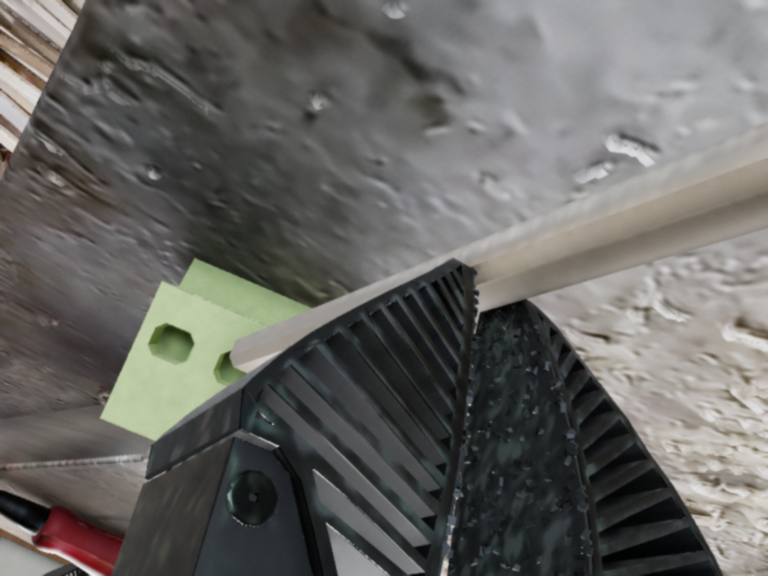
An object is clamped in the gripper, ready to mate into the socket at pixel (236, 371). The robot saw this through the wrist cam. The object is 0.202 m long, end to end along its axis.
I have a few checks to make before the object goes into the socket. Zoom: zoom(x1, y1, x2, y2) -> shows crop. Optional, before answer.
zoom(150, 280, 310, 440)
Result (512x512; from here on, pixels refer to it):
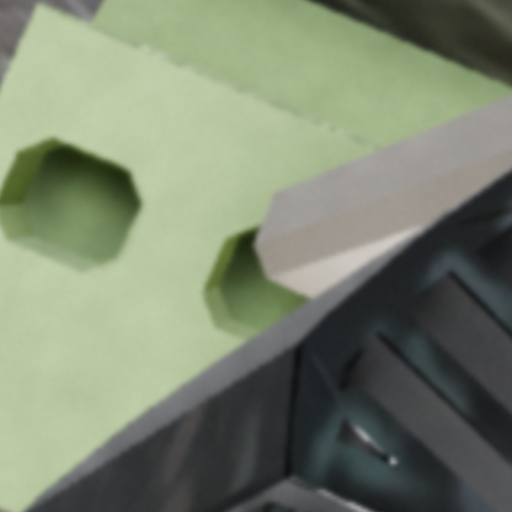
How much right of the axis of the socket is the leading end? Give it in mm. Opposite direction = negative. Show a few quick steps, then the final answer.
Leading end at (321, 245), socket at (275, 291)
Gap along the axis ≈ 18.5 mm
Pushed straight in, it lands at (334, 239)
Its miss has a component of 58.8 px right
Scale that way ≈ 11.73 px/mm
Offset = 58.8 / 11.73 = 5.0 mm
Final answer: 5.0
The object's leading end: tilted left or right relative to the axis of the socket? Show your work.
Leading end at (321, 245)
20 mm back along its center line: (420, 210)
If it were straight, that would be at (304, 253)
The difference has a component of 113.9 px right
At about 13.94 px/mm, that's 113.9 / 13.94 = 8.2 mm
Its rear end leans asin(8.2 / 20) = 24° that way, so its leading end points left
Final answer: Left
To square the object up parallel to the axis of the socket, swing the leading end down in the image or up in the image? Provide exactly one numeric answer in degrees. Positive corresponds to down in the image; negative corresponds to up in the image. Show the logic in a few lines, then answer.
Leading end at (321, 245)
20 mm back along its center line: (420, 210)
If it were straight, that would be at (304, 253)
The difference has a component of 41.4 px up in the image
At about 13.85 px/mm, that's 41.4 / 13.85 = 3.0 mm
Its rear end leans asin(3.0 / 20) = 9° that way, so its leading end points down in the image
Final answer: -9
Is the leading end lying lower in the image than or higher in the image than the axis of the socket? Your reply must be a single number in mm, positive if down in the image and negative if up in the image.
-4.5
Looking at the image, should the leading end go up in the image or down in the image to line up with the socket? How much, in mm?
Down, 4.5 mm
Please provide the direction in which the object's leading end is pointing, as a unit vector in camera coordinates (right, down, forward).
[-0.50, 0.20, 0.85]
